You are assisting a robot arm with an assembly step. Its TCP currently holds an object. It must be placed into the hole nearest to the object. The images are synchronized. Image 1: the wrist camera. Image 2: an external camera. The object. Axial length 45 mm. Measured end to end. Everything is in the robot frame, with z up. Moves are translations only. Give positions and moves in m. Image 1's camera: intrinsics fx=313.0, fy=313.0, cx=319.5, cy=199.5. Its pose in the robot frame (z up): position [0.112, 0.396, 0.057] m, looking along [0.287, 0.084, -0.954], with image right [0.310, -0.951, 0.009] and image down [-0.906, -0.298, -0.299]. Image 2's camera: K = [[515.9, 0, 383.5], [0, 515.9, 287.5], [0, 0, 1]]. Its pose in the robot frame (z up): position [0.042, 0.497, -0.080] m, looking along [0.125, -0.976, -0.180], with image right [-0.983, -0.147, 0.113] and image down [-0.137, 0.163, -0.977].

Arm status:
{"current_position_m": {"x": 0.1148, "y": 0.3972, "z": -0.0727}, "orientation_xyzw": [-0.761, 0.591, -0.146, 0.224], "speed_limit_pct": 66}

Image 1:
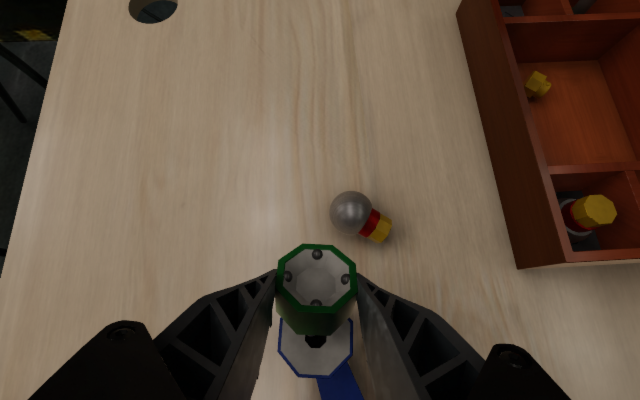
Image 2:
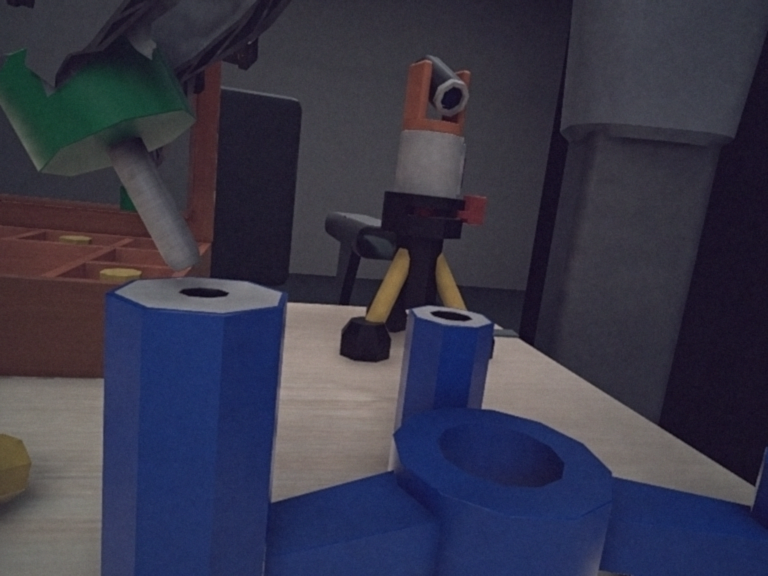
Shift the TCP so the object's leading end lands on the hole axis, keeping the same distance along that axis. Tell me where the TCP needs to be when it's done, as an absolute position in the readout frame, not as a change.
{"x": 0.1126, "y": 0.3941, "z": -0.0727}
